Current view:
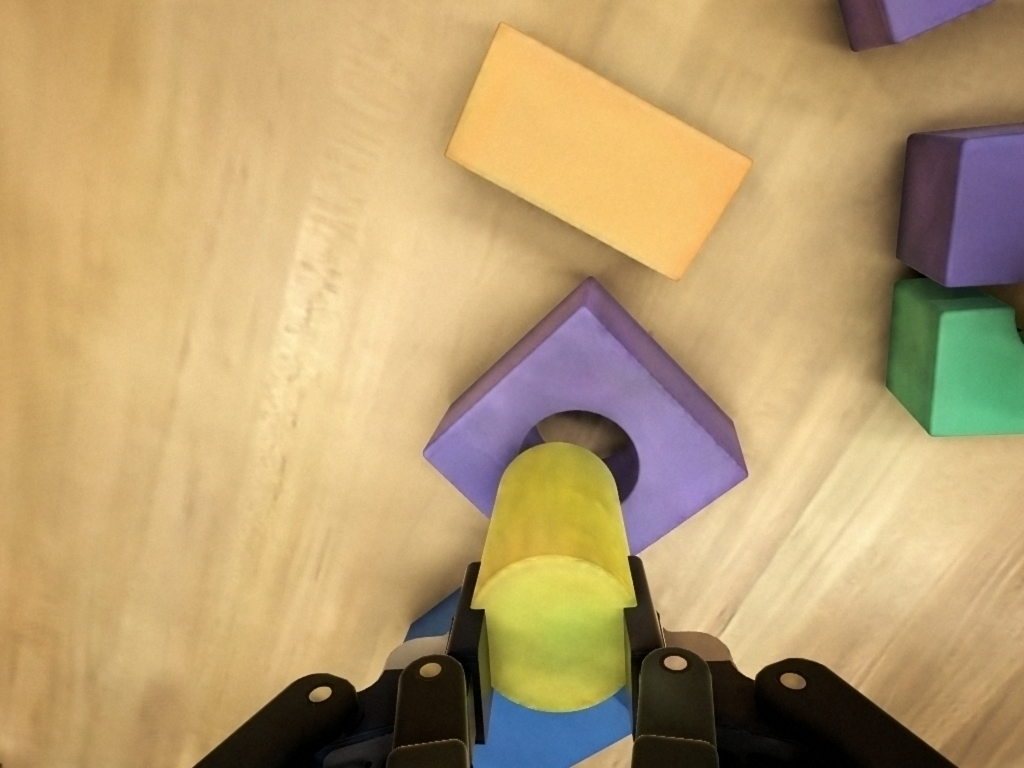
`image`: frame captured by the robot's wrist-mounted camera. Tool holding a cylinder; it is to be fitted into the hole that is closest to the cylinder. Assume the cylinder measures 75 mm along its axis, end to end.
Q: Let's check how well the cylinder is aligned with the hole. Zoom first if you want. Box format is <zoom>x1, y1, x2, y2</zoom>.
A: <zoom>210, 228, 750, 768</zoom>
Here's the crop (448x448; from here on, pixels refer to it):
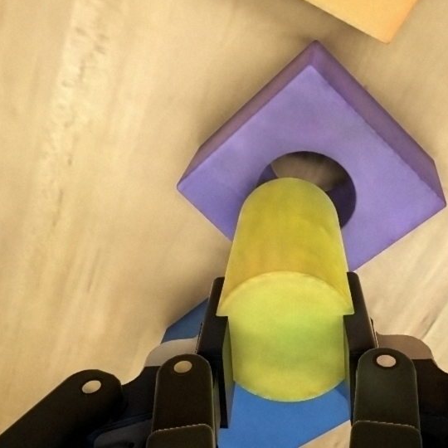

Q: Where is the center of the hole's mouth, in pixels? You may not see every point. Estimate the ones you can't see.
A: (305, 197)

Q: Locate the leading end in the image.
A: (288, 224)

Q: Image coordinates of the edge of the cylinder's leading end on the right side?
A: (337, 232)

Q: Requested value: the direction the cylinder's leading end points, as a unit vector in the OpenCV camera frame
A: [0.07, -0.24, 0.97]

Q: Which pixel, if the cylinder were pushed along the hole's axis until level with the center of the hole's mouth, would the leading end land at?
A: (290, 214)

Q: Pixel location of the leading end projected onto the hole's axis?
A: (303, 206)

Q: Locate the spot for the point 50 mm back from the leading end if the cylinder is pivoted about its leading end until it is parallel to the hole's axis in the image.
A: (270, 310)

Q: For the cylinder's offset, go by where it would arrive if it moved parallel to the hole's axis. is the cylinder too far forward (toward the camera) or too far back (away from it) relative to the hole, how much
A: too far back, 9 mm

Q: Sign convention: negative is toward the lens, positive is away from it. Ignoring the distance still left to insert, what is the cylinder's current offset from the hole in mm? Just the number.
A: 9

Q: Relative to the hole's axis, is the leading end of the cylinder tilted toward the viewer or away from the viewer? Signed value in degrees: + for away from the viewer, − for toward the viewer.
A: 9

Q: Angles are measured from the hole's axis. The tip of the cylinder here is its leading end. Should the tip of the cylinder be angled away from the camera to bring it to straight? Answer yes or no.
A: no

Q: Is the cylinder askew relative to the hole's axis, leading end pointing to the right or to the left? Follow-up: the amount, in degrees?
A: Left, 4°

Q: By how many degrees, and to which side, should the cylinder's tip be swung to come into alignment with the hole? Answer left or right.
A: 4 degrees, right

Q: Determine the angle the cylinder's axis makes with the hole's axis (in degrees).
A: 10°
